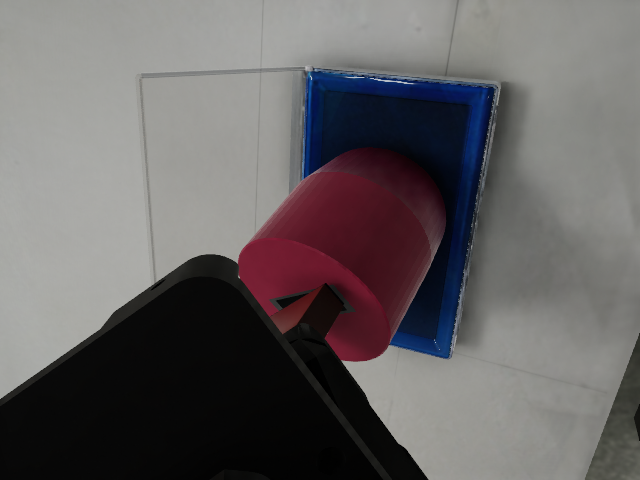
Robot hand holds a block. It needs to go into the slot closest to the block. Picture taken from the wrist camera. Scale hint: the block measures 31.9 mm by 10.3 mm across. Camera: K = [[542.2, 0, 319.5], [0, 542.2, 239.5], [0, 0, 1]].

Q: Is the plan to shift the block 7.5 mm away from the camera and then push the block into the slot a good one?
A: No. Tilt the block's rear end 16 deg away from the camera, pivoting on its leading end. Turn it 7 deg clockwise, as seen from its rear end. Then make that move, and guide it straight in.
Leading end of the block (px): (305, 310)
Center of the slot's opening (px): (309, 305)
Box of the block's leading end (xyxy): [269, 281, 345, 335]
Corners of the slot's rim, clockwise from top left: (275, 300), (328, 288), (347, 310), (293, 319)
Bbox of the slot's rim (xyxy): [275, 288, 347, 319]
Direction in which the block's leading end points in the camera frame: [0.38, -0.49, 0.79]
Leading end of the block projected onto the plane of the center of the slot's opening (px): (315, 296)
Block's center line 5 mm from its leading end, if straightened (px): (298, 320)
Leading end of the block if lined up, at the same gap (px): (300, 318)
